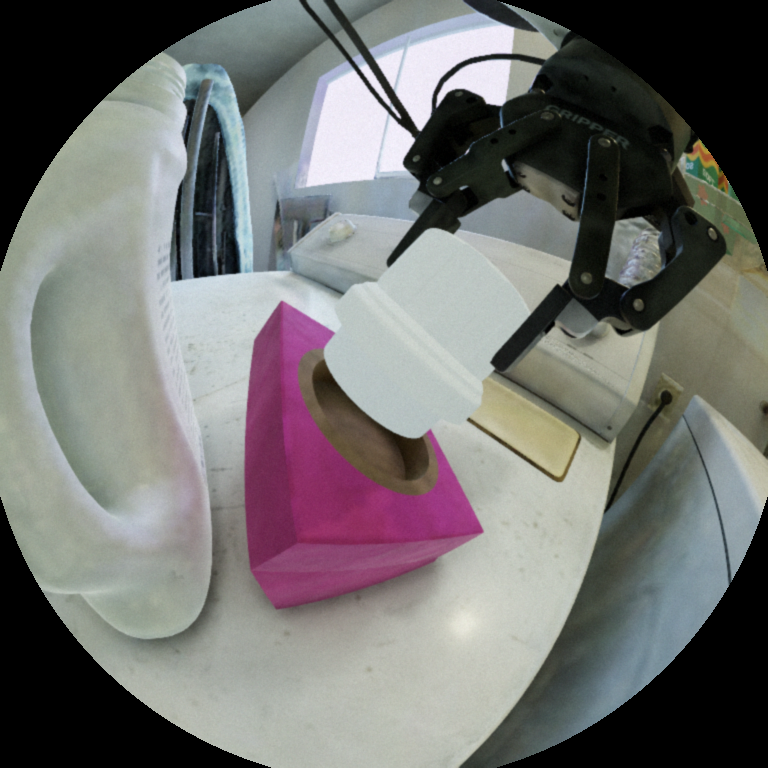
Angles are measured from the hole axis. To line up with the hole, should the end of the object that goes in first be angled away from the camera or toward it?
away
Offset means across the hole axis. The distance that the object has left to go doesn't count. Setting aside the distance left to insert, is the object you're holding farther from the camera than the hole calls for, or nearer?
Farther
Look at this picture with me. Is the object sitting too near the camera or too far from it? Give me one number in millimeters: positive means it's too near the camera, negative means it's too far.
-15.1 mm
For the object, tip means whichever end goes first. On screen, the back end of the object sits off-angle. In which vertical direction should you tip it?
Down
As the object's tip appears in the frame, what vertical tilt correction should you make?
Tip tilted up
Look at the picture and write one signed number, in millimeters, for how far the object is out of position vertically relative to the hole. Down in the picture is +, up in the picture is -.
-7.8 mm
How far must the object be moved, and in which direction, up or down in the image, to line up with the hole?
7.8 mm down
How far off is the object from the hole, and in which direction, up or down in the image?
7.8 mm up
